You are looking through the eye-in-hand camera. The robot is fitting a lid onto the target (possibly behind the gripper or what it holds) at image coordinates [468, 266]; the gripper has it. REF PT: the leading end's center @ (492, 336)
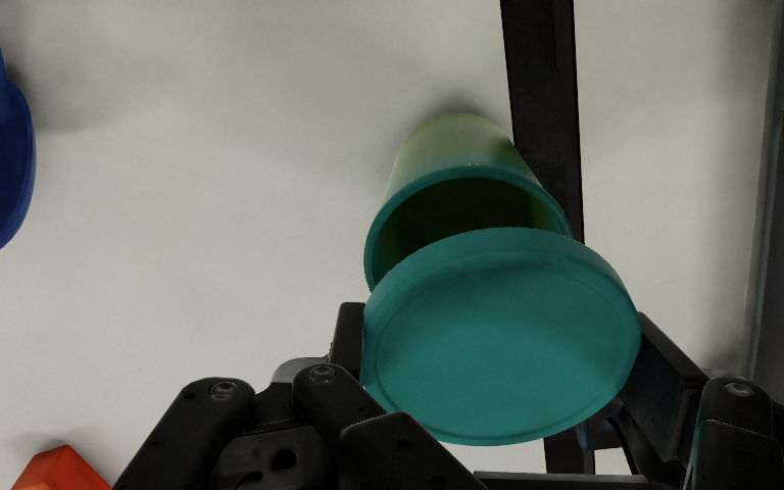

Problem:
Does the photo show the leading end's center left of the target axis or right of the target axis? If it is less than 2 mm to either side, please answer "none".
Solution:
right
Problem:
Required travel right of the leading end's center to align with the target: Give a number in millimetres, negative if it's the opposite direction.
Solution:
-3.9
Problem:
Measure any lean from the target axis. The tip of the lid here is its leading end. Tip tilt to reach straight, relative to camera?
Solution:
6° away from the camera.
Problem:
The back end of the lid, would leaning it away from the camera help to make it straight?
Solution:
No
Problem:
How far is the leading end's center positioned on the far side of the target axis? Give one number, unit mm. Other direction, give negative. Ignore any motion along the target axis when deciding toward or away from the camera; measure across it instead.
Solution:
2.5
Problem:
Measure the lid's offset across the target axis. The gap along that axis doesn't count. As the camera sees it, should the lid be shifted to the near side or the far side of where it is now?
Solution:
the near side
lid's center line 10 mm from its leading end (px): (498, 364)
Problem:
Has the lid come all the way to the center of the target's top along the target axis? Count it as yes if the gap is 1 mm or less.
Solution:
no
